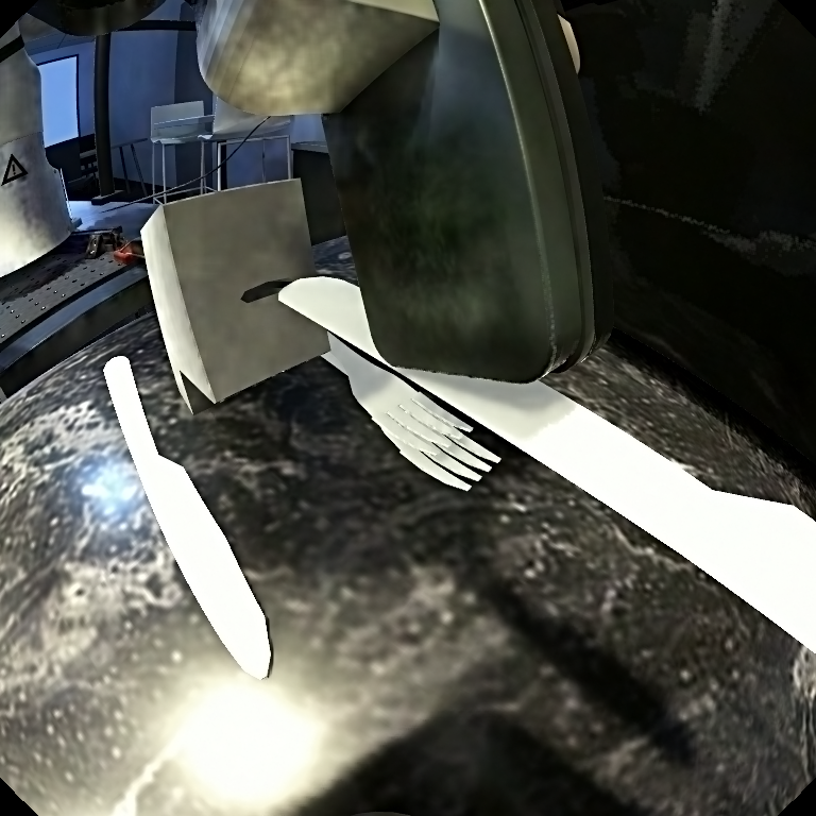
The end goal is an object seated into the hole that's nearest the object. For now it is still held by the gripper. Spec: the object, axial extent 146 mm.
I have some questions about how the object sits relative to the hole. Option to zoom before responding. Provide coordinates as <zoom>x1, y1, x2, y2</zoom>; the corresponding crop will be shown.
<zoom>140, 150, 360, 370</zoom>
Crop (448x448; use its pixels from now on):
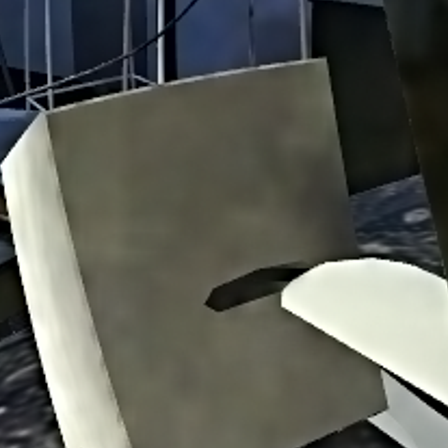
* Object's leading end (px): (324, 271)
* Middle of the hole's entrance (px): (260, 283)
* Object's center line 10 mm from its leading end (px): (378, 297)
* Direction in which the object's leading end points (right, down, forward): [-0.66, -0.46, 0.60]
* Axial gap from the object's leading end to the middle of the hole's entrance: 21 mm
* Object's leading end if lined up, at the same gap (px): (355, 289)
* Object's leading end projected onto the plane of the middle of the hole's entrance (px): (234, 269)

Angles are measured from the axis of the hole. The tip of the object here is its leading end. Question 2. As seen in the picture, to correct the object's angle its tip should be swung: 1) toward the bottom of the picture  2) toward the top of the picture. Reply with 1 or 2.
1

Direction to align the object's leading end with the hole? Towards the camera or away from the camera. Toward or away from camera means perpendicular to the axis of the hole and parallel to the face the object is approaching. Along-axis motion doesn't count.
Away
